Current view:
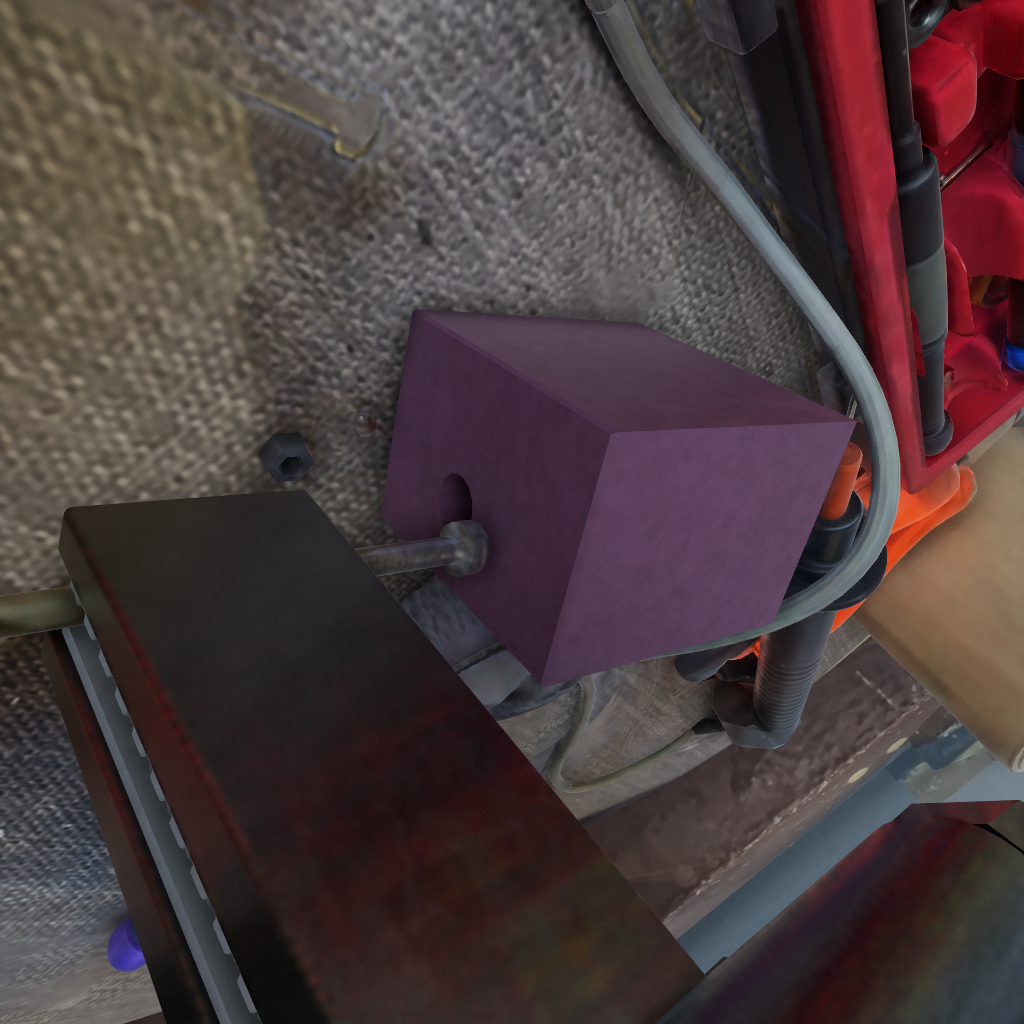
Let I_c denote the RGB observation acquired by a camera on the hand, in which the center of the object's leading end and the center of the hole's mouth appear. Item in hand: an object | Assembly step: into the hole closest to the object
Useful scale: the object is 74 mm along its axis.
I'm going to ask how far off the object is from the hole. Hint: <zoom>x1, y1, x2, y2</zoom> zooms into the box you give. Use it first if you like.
<zoom>300, 410, 560, 670</zoom>
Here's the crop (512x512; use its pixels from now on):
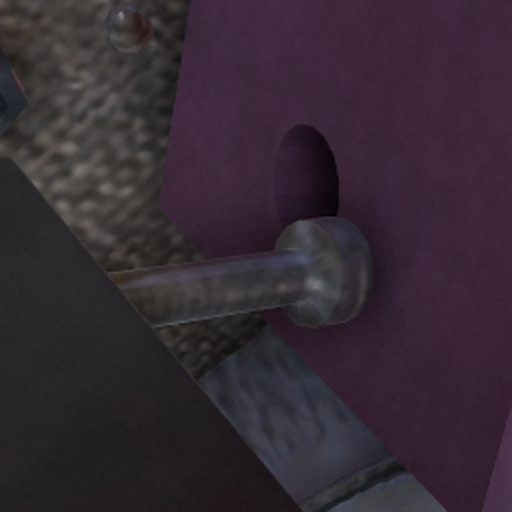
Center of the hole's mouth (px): [305, 188]
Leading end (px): [347, 268]
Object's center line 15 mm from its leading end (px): [161, 296]
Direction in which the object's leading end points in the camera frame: [0.71, -0.08, 0.70]
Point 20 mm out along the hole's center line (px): [32, 216]
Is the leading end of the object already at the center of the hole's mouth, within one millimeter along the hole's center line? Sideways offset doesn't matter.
Yes
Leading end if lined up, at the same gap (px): [298, 189]
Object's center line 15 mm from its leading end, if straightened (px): [143, 296]
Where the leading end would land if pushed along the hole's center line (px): [354, 267]
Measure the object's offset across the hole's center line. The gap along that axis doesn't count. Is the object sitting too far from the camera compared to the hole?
No
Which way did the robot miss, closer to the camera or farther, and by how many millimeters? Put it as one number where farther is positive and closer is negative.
-4.9 mm
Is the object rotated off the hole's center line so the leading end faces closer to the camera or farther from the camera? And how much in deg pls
Farther, 8°
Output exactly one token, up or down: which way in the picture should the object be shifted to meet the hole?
up
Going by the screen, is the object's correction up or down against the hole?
The correction is up on the screen.
